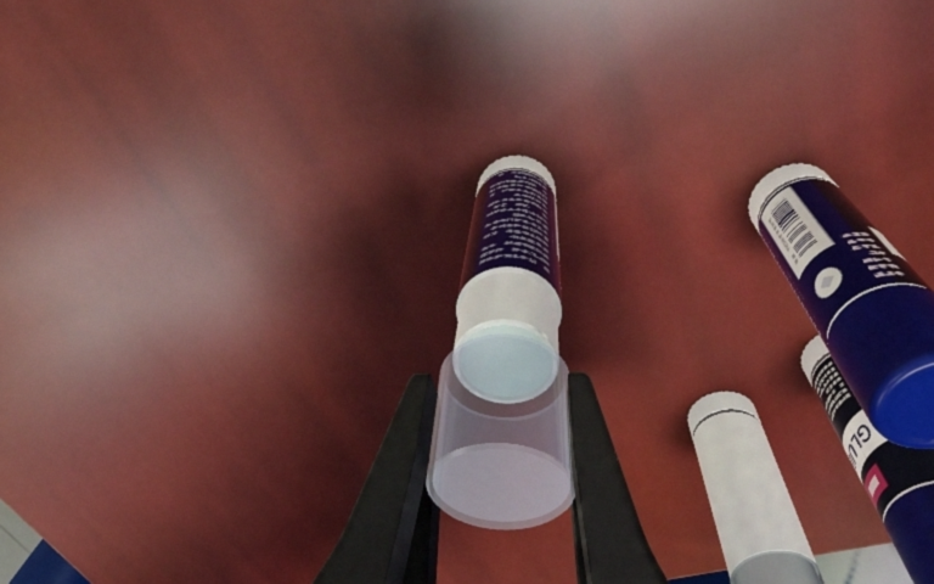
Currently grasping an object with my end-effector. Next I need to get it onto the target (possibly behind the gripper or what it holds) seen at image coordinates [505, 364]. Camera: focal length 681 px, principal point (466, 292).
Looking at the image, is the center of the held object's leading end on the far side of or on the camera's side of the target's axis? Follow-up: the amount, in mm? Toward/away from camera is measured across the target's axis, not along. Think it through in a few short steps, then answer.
Leading end at (504, 379), target at (505, 364)
Gap along the axis ≈ 10.5 mm
Pushed straight on, it lands at (506, 346)
Its miss has a component of 17.6 px towards the camera
Scale that way ≈ 3.82 px/mm
Offset = 17.6 / 3.82 = 4.6 mm
Answer: 4.6 mm to the camera's side
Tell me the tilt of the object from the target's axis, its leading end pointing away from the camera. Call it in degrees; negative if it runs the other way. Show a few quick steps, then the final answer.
If it were straight, the object would be seen about 40° from end-on
It's seen about 48° from end-on
Its back end leans 48 - 40 = 8° away from the camera, so its leading end points towards the camera
Answer: -8
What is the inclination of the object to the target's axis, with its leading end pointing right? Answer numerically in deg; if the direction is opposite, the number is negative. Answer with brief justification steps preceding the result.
Leading end at (504, 379)
20 mm back along its center line: (501, 467)
If it were straight, that would be at (499, 455)
The difference has a component of 2.8 px right
At about 5.9 px/mm, that's 2.8 / 5.9 = 0.5 mm
Its back end leans asin(0.5 / 20) = 1° that way, so its leading end points left
Answer: -1
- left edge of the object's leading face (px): (439, 376)
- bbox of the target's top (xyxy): [452, 320, 559, 404]
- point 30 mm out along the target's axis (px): (498, 472)
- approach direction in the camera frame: [0.09, -0.53, 0.84]
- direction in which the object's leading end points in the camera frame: [0.07, -0.66, 0.75]
